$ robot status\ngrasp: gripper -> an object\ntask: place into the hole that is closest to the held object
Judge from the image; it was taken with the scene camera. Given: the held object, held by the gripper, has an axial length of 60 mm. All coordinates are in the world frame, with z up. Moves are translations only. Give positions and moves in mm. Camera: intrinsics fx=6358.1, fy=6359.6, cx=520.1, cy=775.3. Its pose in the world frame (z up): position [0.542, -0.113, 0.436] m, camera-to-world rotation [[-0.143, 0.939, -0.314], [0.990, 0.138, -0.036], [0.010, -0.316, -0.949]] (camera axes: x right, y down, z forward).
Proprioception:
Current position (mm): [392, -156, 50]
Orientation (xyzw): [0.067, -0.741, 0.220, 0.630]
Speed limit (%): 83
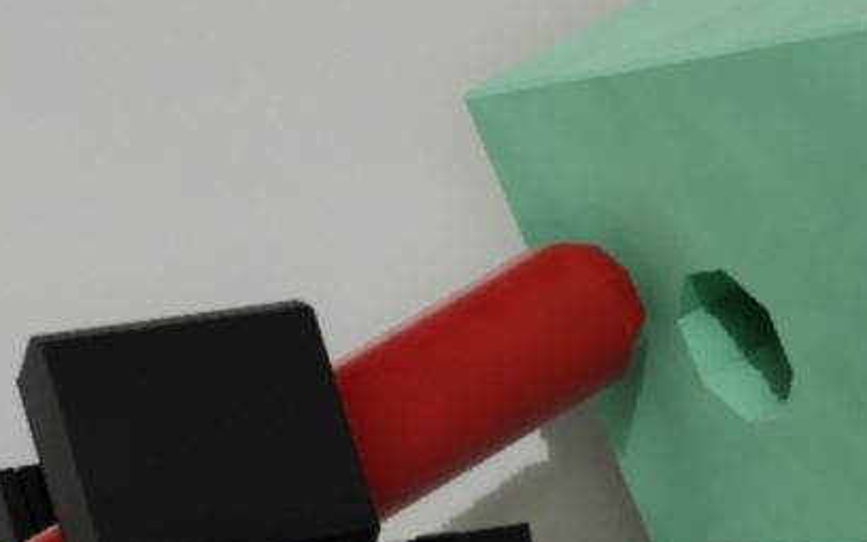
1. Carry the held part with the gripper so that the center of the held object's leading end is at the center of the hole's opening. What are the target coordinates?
[396, -147, 53]
